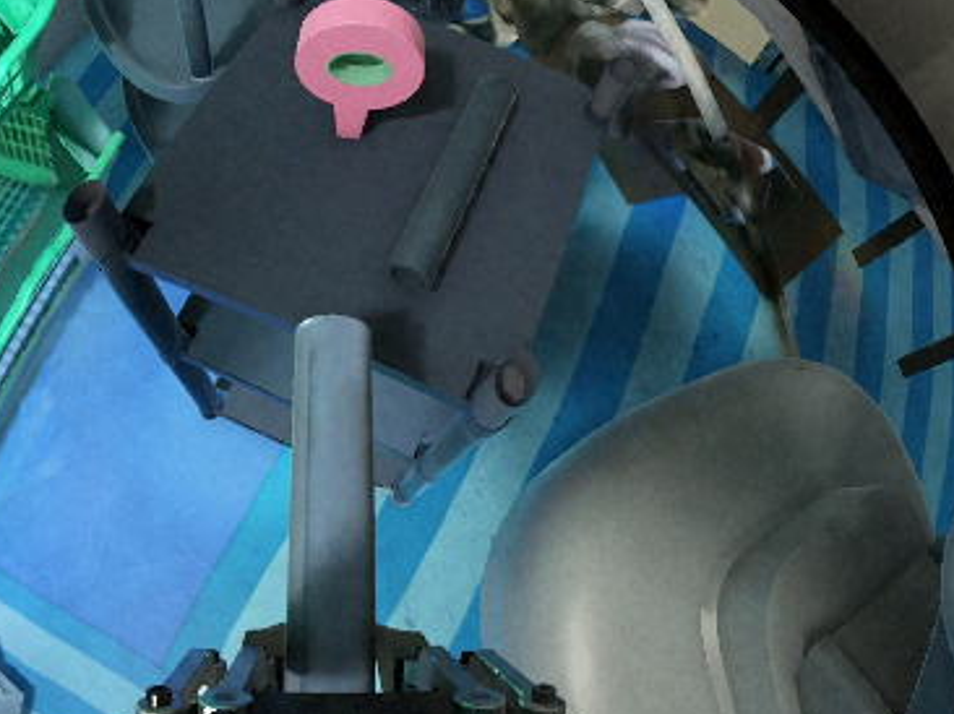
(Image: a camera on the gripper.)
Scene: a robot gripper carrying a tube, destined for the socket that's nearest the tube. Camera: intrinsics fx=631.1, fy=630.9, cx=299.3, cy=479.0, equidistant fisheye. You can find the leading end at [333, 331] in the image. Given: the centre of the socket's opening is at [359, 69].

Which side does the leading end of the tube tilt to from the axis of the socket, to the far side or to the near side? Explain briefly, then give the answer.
If it were straight, the tube would be seen about 68° from end-on
It's seen about 52° from end-on
Its tail end leans 68 - 52 = 16° to the near side, so its leading end points to the far side
So: Far side

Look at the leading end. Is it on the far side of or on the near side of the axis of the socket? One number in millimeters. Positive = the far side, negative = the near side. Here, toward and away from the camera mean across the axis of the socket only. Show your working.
Leading end at [333, 331], socket at [359, 69]
Gap along the axis ≈ 169.2 mm
Pushed straight in, it lands at [360, 65]
Its miss has a component of 3.7 px to the near side
Scale that way ≈ 1.19 px/mm
Offset = 3.7 / 1.19 = 3.1 mm
So: -3.1
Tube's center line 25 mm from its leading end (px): [333, 377]
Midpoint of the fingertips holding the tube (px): [329, 629]
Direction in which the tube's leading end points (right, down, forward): [0.03, -0.91, 0.41]
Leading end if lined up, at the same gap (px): [332, 333]
